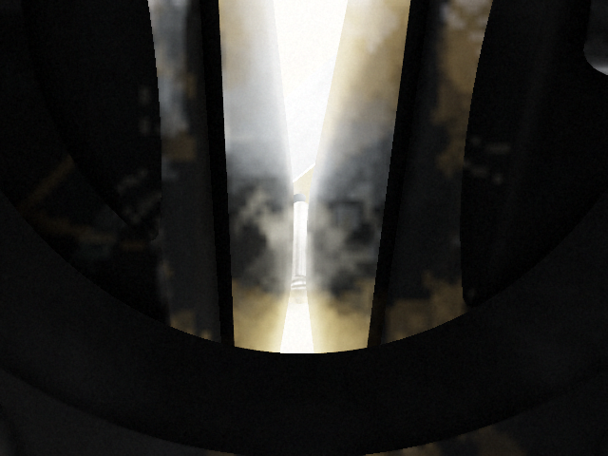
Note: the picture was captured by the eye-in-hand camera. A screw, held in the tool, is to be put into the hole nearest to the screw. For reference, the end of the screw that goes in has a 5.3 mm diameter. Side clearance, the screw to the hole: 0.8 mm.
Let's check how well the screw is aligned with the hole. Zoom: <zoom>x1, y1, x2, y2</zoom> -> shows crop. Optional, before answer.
<zoom>250, 170, 390, 310</zoom>
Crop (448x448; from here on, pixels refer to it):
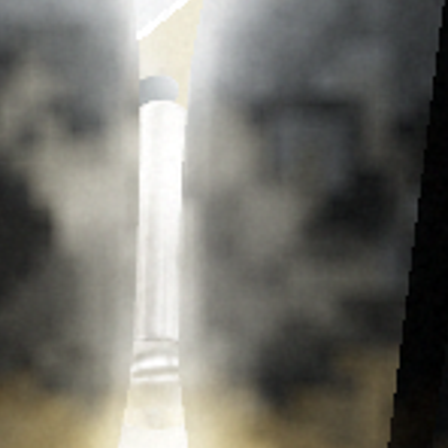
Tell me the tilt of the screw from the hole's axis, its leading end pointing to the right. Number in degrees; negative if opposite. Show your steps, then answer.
Leading end at [162, 115]
20 mm back along its center line: [156, 309]
If it were straight, that would be at [265, 288]
The difference has a component of 104.0 px to the left
At about 12.23 px/mm, that's 104.0 / 12.23 = 8.5 mm
Its rear end leans asin(8.5 / 20) = 25° that way, so its leading end points to the right
So: 25
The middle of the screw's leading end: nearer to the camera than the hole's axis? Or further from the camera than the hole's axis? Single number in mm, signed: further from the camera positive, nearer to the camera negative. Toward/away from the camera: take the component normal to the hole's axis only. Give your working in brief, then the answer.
Leading end at [162, 115], hole at [144, 102]
Gap along the axis ≈ 2.0 mm
Pushed straight in, it lands at [153, 99]
Its miss has a component of 2.3 px further from the camera
Scale that way ≈ 6.36 px/mm
Offset = 2.3 / 6.36 = 0.4 mm
So: 0.4
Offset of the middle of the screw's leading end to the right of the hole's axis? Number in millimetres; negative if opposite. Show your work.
Leading end at [162, 115], hole at [144, 102]
Gap along the axis ≈ 2.0 mm
Pushed straight in, it lands at [153, 99]
Its miss has a component of 8.2 px to the right
Scale that way ≈ 10.95 px/mm
Offset = 8.2 / 10.95 = 0.7 mm
So: 0.7
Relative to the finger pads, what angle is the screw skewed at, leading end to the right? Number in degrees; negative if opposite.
0
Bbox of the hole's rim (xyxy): [110, 74, 178, 128]
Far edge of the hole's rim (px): [155, 120]
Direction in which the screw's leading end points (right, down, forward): [0.02, -0.82, 0.57]
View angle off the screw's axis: 52°
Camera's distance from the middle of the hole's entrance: 11.2 cm
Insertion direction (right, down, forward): [-0.43, -0.74, 0.52]
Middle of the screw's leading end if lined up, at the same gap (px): [153, 117]
